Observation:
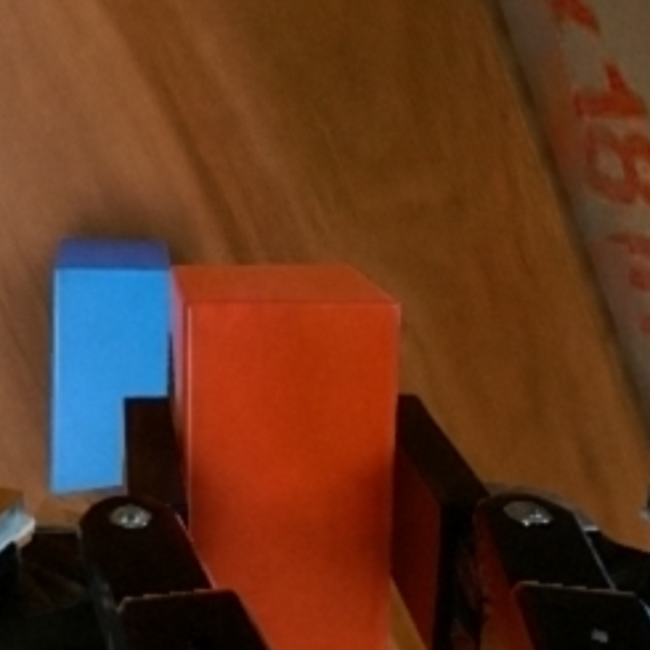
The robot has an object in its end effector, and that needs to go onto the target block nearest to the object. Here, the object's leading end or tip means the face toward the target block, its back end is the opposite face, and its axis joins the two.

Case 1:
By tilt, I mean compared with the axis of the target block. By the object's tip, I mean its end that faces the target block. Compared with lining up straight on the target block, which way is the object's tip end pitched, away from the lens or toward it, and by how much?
Away from the lens, 6°

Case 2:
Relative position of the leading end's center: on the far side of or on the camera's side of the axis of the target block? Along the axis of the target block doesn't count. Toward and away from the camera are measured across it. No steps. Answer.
camera's side

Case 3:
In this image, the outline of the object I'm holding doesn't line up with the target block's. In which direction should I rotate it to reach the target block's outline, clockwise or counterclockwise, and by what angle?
Clockwise, 2°.

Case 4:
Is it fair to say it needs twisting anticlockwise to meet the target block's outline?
No

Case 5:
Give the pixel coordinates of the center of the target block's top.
(109,385)

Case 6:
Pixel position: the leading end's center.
(257,444)

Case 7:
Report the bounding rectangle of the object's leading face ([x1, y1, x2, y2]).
[167, 263, 351, 617]

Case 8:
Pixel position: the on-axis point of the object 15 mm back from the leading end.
(271,477)

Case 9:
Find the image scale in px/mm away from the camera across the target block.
3.8

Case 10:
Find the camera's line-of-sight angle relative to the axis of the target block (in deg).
22

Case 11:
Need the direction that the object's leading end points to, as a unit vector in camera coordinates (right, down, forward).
[-0.01, -0.12, 0.99]

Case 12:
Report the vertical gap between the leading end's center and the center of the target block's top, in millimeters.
86

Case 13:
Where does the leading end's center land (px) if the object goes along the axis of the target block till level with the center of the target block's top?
(212,290)

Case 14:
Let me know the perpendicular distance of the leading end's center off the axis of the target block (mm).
35
